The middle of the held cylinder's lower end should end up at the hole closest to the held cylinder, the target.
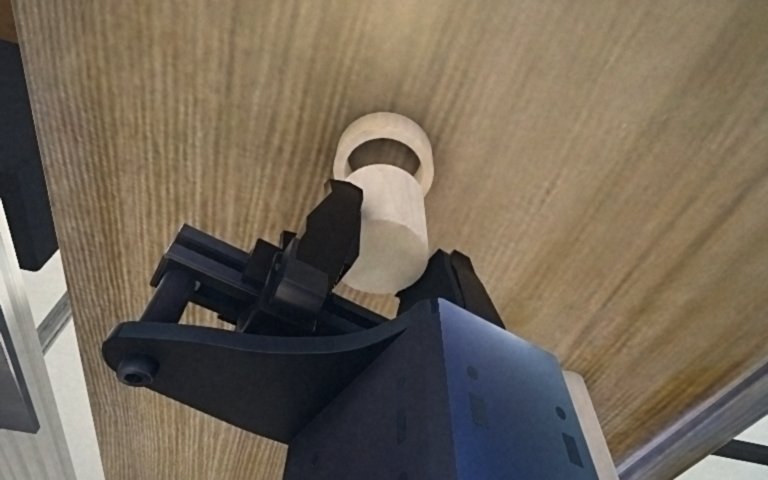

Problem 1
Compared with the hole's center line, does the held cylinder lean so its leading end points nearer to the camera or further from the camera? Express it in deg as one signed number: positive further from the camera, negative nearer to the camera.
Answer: 1

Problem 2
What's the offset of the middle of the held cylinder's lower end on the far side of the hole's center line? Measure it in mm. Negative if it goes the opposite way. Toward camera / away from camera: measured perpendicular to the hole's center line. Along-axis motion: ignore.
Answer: -9.2

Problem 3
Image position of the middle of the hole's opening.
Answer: [383, 174]

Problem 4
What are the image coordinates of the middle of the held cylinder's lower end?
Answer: [380, 201]

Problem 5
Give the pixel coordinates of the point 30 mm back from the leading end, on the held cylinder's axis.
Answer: [378, 258]

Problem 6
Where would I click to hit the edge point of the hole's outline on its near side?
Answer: [385, 138]

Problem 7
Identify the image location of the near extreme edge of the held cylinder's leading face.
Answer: [382, 163]

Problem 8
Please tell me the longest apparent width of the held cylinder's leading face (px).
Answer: 85 px

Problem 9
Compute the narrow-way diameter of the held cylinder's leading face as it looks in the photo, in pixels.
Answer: 72 px

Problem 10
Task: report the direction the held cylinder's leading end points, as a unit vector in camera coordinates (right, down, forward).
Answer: [0.01, -0.61, 0.79]

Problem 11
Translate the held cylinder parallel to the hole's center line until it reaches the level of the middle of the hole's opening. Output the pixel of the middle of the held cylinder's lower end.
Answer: [383, 154]

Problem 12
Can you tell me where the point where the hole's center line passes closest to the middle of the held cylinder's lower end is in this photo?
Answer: [380, 223]
